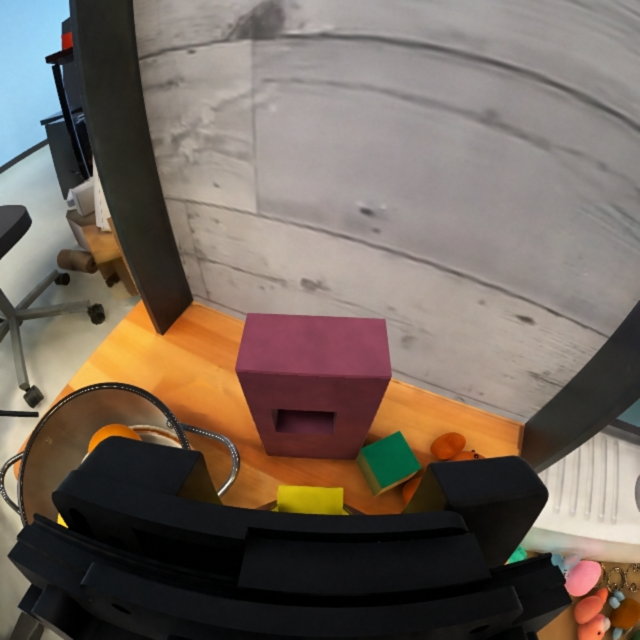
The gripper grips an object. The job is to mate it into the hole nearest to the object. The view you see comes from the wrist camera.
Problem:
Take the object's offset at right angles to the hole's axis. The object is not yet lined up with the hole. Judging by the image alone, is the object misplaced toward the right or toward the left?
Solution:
Toward the right
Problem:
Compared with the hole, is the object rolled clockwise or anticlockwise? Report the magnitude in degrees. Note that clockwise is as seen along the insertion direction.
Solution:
Anticlockwise, 1°
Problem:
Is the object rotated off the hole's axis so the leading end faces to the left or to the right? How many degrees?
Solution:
0°
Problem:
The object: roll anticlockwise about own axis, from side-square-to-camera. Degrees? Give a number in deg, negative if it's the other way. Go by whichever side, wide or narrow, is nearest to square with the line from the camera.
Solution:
2
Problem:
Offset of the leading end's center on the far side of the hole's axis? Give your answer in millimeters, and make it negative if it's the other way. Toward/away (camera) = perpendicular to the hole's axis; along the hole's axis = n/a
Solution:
2
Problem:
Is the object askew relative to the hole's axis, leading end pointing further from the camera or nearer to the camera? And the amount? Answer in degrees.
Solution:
Nearer, 6°
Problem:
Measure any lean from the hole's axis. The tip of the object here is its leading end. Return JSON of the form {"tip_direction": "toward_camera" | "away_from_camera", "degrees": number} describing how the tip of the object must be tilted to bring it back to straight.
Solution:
{"tip_direction": "away_from_camera", "degrees": 6}
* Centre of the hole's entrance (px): (304,423)
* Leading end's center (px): (311,488)
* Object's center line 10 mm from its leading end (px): (310,508)
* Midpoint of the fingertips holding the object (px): (307,509)
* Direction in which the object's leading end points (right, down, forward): [0.04, -0.83, 0.56]
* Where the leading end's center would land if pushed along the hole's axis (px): (314,425)
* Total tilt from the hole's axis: 6°
